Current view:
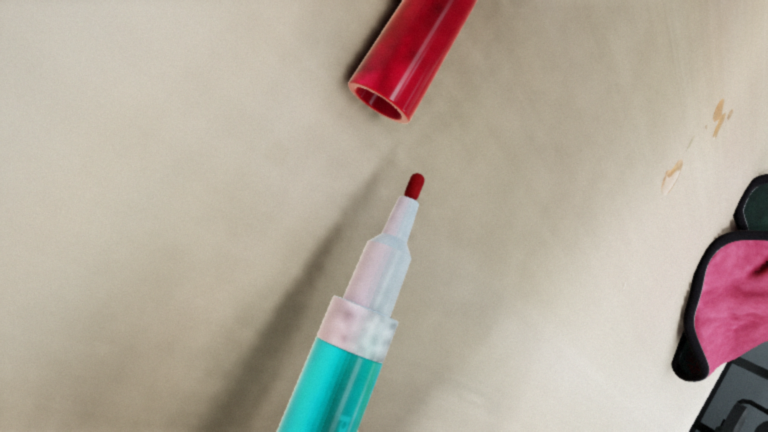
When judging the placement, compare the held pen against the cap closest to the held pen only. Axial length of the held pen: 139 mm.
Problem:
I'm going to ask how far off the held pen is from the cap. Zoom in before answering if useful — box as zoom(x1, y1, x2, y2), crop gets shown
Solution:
zoom(230, 40, 540, 350)
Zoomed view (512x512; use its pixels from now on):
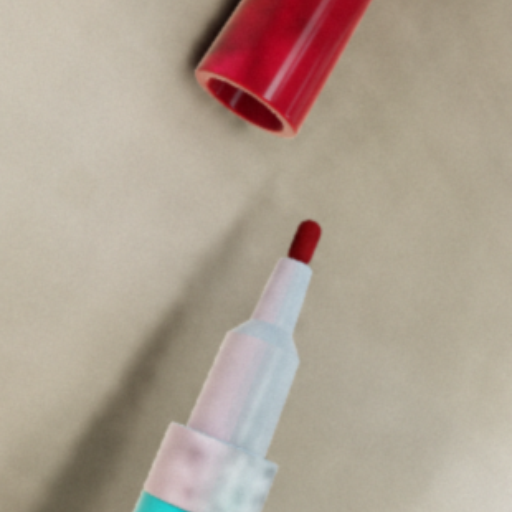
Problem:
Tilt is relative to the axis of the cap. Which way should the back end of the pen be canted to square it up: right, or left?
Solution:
It should be canted left.
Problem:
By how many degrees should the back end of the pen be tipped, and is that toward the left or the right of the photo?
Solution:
8°, toward the left.
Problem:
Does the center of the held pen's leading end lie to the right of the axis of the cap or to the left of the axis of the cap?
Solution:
Right
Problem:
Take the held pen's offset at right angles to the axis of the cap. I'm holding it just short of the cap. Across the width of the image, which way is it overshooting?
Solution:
To the right.
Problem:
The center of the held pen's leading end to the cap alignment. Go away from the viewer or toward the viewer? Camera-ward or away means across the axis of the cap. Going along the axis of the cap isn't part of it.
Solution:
Toward
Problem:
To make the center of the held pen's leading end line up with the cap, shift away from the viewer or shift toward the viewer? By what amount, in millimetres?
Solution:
3.6 mm toward
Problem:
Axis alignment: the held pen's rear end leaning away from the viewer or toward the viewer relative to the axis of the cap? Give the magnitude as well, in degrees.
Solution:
11° toward
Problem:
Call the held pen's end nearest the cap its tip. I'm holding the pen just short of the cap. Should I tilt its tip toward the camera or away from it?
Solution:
Toward the camera.
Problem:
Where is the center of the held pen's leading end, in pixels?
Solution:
(313, 221)
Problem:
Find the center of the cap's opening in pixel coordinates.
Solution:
(244, 105)
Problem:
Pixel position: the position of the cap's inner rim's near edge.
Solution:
(247, 93)
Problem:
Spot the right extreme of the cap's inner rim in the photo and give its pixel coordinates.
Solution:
(282, 129)
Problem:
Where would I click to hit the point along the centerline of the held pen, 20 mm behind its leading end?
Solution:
(263, 347)
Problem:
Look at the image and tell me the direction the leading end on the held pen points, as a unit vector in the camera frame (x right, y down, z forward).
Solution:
[0.37, -0.90, 0.22]
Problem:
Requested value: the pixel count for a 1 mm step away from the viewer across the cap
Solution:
1.9
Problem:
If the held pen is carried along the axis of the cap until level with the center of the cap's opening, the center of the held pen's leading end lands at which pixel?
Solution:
(342, 173)
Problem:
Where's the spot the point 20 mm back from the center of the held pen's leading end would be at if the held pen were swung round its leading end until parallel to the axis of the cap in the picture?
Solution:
(242, 339)
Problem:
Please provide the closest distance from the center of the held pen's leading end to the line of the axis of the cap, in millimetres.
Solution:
17.4
